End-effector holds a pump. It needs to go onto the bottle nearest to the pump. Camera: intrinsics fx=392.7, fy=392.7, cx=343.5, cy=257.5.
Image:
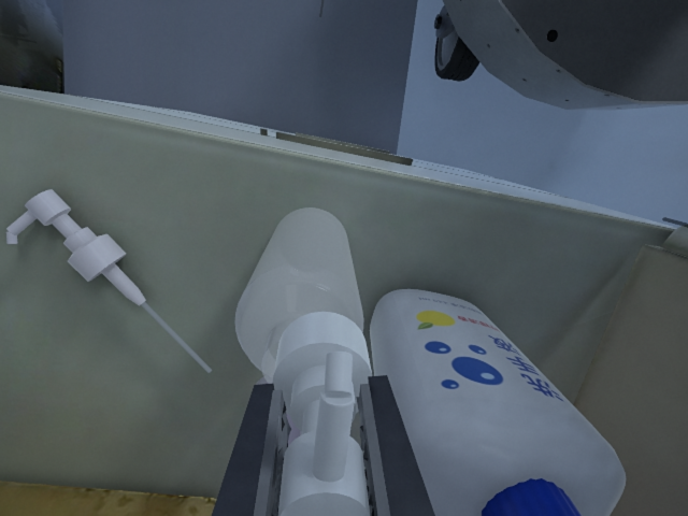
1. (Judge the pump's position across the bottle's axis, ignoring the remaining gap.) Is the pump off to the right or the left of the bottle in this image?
The right
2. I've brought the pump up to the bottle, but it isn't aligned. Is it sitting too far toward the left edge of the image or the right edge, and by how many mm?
The right edge, 7.7 mm
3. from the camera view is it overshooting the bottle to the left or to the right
to the right
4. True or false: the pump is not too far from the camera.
True
